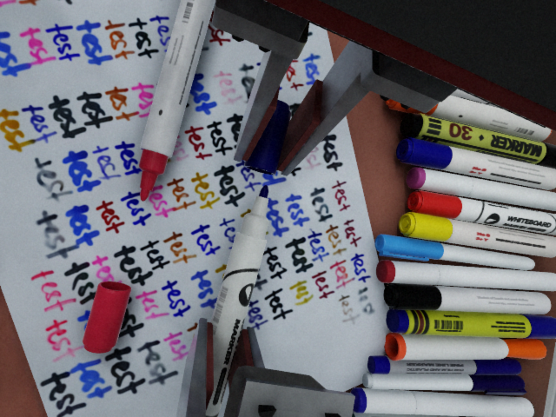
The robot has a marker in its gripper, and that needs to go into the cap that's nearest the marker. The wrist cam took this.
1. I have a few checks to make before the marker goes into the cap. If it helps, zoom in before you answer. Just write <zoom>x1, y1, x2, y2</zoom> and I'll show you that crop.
<zoom>230, 150, 330, 250</zoom>
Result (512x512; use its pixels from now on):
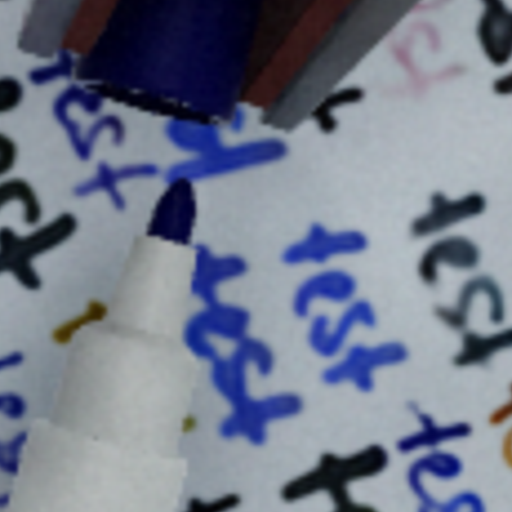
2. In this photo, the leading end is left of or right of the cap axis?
right
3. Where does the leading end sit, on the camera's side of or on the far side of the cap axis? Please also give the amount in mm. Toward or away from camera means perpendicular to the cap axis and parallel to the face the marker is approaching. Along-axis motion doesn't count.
Hard to tell from this view: somewhere between 5 mm to the camera's side and 11 mm to the far side. A closer look or another angle would help.
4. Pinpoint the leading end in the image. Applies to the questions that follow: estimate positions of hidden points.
[185, 176]
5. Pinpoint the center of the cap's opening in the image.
[150, 103]
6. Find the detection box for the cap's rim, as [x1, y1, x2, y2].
[83, 83, 218, 123]
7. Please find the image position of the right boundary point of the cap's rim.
[218, 122]
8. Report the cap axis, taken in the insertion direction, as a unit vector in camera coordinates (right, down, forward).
[0.26, -0.97, 0.02]
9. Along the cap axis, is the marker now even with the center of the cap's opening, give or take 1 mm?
no
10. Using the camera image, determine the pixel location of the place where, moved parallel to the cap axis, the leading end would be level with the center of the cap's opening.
[200, 119]
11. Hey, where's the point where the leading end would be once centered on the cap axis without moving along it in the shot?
[135, 161]
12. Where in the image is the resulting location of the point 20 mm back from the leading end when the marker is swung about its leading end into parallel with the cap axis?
[132, 372]
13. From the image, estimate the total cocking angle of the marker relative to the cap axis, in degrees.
2
